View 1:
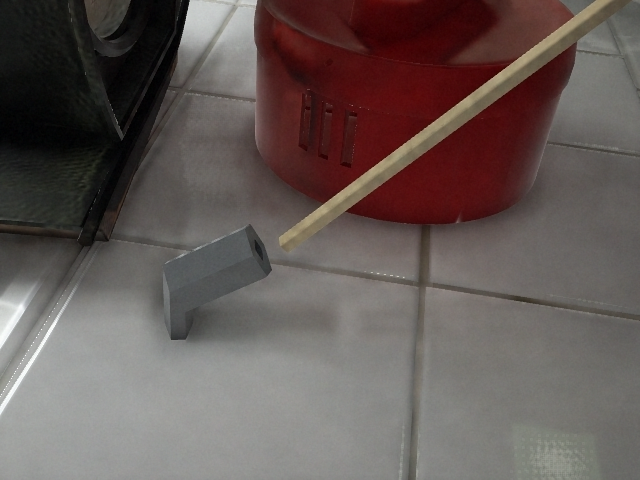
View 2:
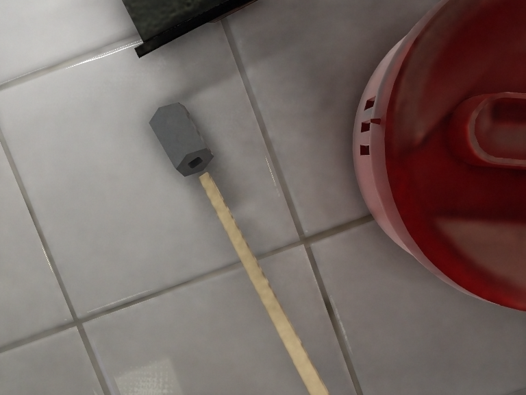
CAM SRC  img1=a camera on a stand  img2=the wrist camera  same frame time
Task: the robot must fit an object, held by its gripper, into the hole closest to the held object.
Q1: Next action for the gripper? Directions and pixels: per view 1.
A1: Tilt the object's tail end 12° down in the image and 9° farther from the camera, pivoting on its leading end. Shift the object 1.6 mm up in the image and 1.2 mm closer to the camera. Then slide it straight in.
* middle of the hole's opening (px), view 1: [258, 249]
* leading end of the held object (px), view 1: [283, 245]
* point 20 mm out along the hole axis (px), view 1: [322, 221]
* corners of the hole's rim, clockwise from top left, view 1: [254, 237], [262, 249], [263, 262], [255, 250]
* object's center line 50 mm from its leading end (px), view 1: [427, 138]
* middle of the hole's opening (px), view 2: [195, 162]
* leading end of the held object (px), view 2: [204, 177]
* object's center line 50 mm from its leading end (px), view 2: [254, 270]
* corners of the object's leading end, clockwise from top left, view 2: [198, 177], [207, 171], [211, 176], [202, 183]
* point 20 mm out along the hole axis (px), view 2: [218, 200]
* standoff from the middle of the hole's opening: 6.9 mm
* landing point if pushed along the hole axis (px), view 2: [197, 164]
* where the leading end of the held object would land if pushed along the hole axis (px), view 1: [261, 254]
